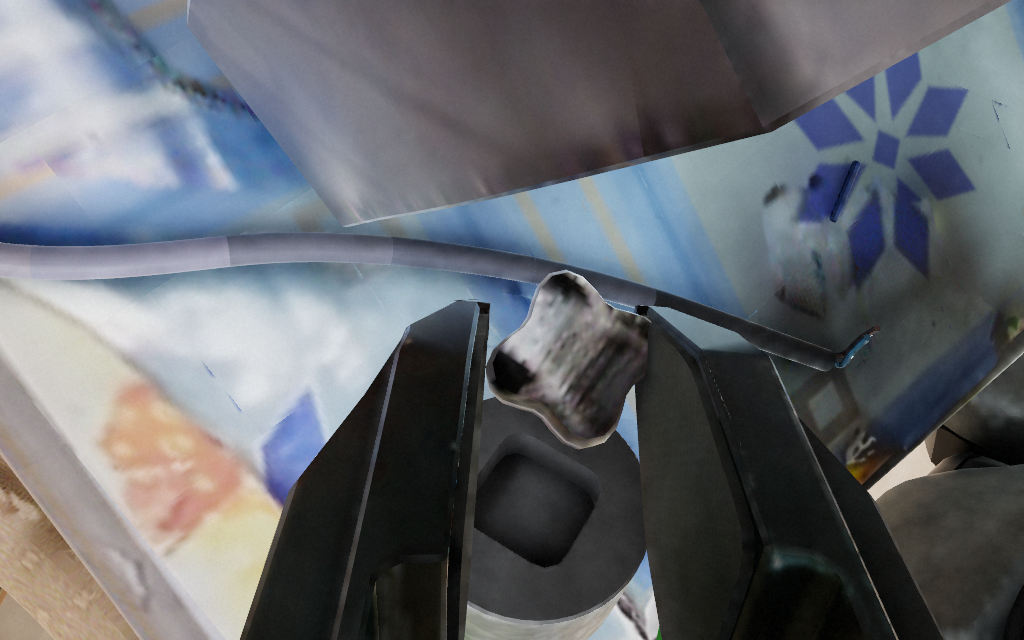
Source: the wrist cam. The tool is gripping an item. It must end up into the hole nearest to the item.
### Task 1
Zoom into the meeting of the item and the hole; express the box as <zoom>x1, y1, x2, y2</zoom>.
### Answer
<zoom>350, 200, 780, 630</zoom>
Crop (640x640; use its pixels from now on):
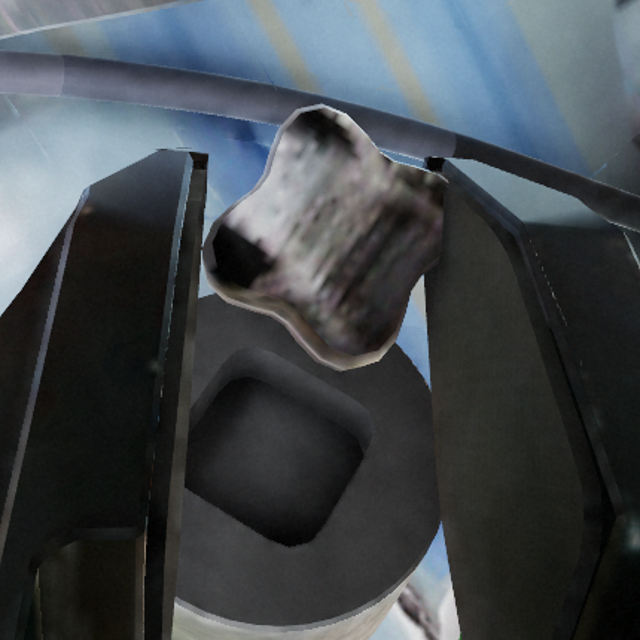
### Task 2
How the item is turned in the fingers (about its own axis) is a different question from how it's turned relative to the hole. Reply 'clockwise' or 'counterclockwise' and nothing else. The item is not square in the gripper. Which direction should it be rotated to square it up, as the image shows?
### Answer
counterclockwise
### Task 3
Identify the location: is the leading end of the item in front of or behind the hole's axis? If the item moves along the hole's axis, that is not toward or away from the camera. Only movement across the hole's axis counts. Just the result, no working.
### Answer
Behind
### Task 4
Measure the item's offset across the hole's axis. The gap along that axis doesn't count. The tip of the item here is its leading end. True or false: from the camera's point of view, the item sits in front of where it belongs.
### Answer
False
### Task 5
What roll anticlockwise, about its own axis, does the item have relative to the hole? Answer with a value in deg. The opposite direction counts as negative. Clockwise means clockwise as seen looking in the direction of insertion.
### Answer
-1.1
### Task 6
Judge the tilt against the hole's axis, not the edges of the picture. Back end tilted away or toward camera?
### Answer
toward
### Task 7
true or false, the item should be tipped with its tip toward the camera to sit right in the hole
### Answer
true
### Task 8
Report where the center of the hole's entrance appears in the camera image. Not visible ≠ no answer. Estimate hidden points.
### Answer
[271, 441]
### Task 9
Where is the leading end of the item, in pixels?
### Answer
[324, 249]
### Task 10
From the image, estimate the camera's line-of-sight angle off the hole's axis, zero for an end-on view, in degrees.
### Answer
24.6
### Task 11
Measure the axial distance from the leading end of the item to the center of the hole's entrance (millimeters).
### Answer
28.1
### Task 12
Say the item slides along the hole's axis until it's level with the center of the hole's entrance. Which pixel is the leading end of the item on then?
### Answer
[288, 384]
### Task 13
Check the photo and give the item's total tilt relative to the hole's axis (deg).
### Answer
25.1
